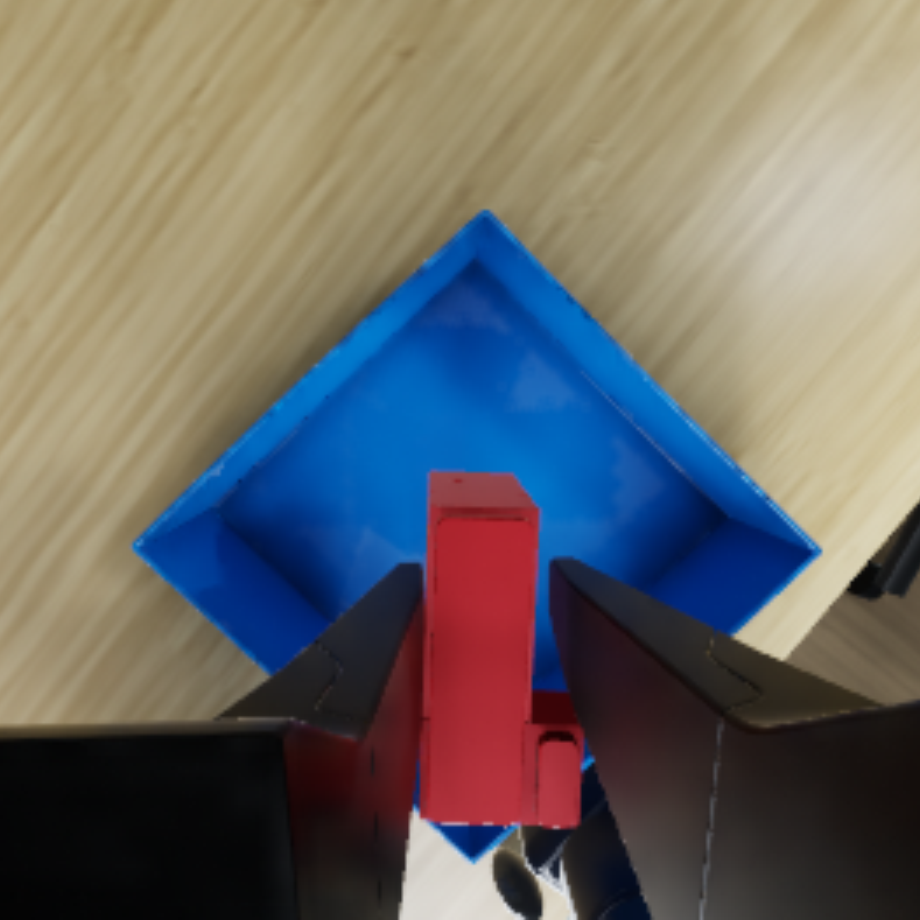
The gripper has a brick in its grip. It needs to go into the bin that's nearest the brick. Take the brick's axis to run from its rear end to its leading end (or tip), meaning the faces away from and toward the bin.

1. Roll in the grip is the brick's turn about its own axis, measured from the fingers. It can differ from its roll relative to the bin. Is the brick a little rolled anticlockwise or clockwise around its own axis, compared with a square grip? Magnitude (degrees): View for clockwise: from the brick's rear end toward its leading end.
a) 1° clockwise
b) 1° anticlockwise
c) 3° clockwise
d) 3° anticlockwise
c

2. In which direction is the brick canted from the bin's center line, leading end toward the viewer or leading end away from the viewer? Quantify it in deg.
toward, 1°

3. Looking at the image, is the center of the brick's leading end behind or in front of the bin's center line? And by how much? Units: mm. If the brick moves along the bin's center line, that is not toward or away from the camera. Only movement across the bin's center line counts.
behind, 2.2 mm

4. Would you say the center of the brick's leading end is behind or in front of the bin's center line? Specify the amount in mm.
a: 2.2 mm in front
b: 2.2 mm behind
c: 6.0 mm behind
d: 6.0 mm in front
b
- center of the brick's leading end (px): [466, 594]
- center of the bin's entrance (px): [477, 548]
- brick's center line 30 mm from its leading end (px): [478, 673]
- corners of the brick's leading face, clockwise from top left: [428, 470], [512, 473], [502, 714], [421, 711]
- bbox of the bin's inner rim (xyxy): [139, 202, 815, 867]
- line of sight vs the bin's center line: 17°
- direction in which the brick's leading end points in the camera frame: [0.01, -0.09, 1.00]
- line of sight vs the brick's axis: 21°
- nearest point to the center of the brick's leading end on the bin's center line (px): [486, 578]
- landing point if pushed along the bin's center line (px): [459, 563]
